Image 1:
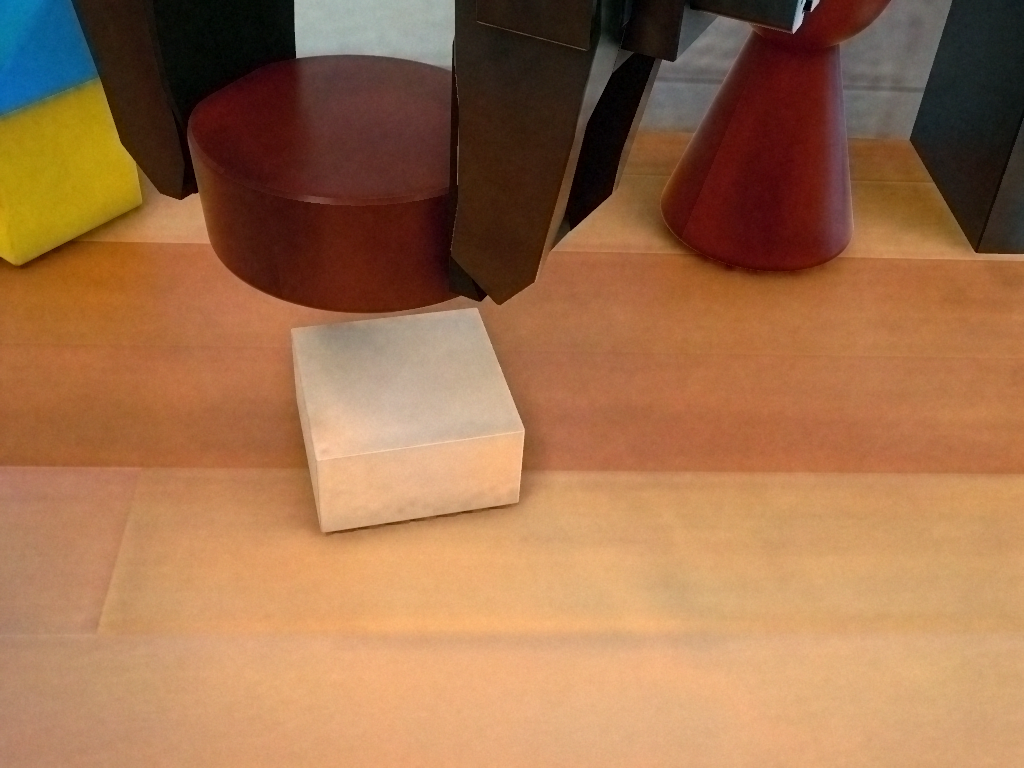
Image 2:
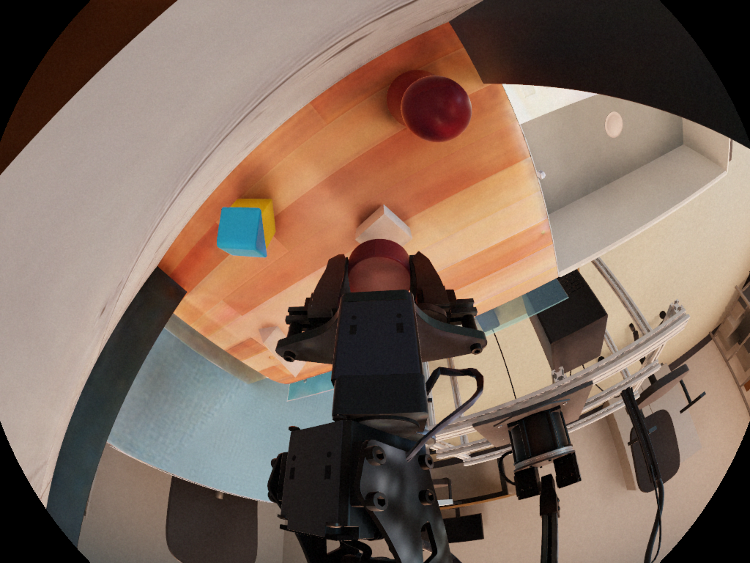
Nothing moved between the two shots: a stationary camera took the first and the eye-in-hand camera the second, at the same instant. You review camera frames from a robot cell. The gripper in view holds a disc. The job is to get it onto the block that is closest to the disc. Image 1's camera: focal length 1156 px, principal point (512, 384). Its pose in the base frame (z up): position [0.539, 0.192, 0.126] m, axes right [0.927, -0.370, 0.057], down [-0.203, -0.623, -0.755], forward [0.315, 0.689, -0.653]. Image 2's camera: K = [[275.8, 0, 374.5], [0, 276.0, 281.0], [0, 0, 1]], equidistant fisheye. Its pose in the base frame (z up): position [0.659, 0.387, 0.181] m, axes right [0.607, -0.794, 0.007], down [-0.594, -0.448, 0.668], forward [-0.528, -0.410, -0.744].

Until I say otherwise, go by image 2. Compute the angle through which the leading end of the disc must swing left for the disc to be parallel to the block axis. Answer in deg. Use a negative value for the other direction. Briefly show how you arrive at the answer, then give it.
Leading end at (379, 264)
10 mm back along its center line: (379, 274)
If it were straight, that would be at (379, 275)
The difference has a component of 0.2 px left
At about 1.62 px/mm, that's 0.2 / 1.62 = 0.1 mm
Its rear end leans asin(0.1 / 10) = 1° that way, so its leading end points right
Answer: 1

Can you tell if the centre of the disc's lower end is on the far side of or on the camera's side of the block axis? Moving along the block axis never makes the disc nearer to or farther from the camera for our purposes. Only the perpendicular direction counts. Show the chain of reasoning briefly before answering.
Image 2: leading end at (379, 264), block at (383, 239)
Image 1: leading end at (366, 229), block at (403, 376)
Let g be the gap along the axis, d the offset away from image 2's camera, and s the offset to the right in image 2
s ≈ -3.8 mm
In image 2 it looks 16.4 mm out along the axis: 0.55 g + 0.84 d + 0.01 s = 16.4
In image 1 it looks 19.3 mm out along the axis: 0.76 g - 0.55 d - 0.35 s = 19.3
Solving: g = 25.7 mm, d = 2.8 mm
Answer: far side

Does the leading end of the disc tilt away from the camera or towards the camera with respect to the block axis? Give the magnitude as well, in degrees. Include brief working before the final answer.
Leading end at (379, 264)
10 mm back along its center line: (379, 274)
If it were straight, that would be at (379, 275)
The difference has a component of 0.5 px towards the camera
At about 1.23 px/mm, that's 0.5 / 1.23 = 0.4 mm
Its rear end leans asin(0.4 / 10) = 2° that way, so its leading end points away from the camera
Answer: 2 deg away
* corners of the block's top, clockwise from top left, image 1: (288, 327), (478, 305), (527, 430), (314, 460)
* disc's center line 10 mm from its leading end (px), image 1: (365, 161)
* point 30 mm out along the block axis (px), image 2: (385, 265)
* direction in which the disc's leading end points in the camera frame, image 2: [0.00, -0.64, 0.77]
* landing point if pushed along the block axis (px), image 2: (378, 242)
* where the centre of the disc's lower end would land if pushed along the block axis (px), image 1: (370, 378)

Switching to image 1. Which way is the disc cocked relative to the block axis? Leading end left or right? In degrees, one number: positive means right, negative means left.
-1
